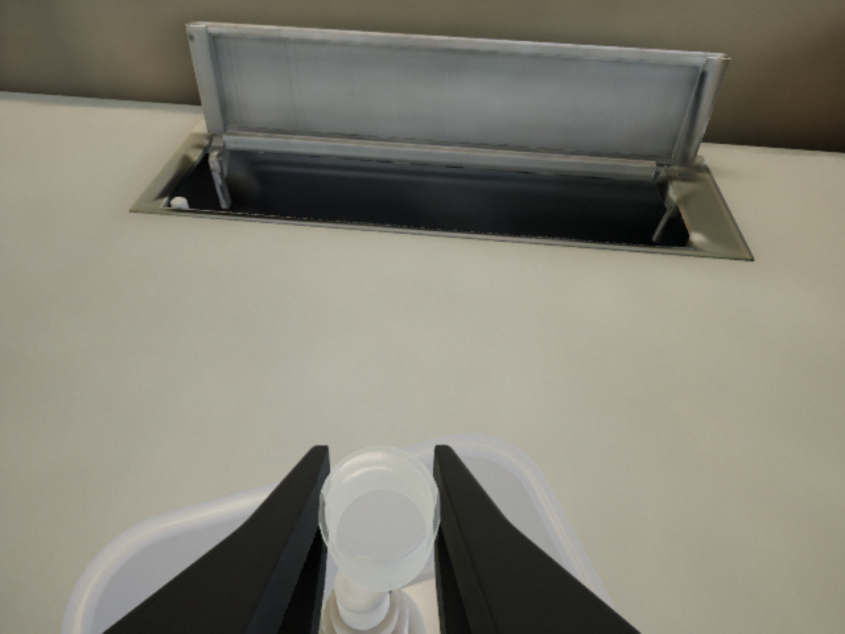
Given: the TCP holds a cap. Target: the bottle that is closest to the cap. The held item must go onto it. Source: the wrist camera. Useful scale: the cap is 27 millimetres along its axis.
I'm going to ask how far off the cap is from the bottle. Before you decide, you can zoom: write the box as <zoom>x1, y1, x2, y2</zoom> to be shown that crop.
<zoom>240, 324, 550, 634</zoom>
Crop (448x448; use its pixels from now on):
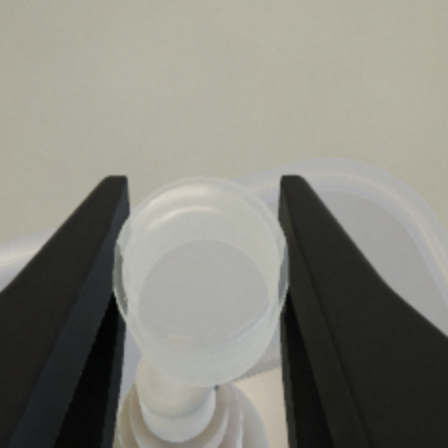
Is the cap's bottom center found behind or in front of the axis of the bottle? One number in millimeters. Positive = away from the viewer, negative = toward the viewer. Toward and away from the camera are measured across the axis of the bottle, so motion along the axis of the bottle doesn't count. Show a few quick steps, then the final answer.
Bottom at [204, 306], bottle at [174, 373]
Gap along the axis ≈ 29.0 mm
Pushed straight on, it lands at [208, 381]
Its miss has a component of 12.9 px toward the viewer
Scale that way ≈ 6.0 px/mm
Offset = 12.9 / 6.0 = 2.2 mm
Final answer: -2.2
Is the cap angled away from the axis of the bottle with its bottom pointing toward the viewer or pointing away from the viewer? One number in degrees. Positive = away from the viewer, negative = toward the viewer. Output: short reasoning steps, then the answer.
If it were straight, the cap would be seen about 24° from end-on
It's seen about 11° from end-on
Its upper end leans 24 - 11 = 13° toward the viewer, so its bottom points away from the viewer
Final answer: 13
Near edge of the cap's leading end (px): [212, 386]
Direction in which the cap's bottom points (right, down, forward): [-0.05, 0.53, 0.85]
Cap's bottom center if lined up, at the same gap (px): [165, 297]
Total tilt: 13°
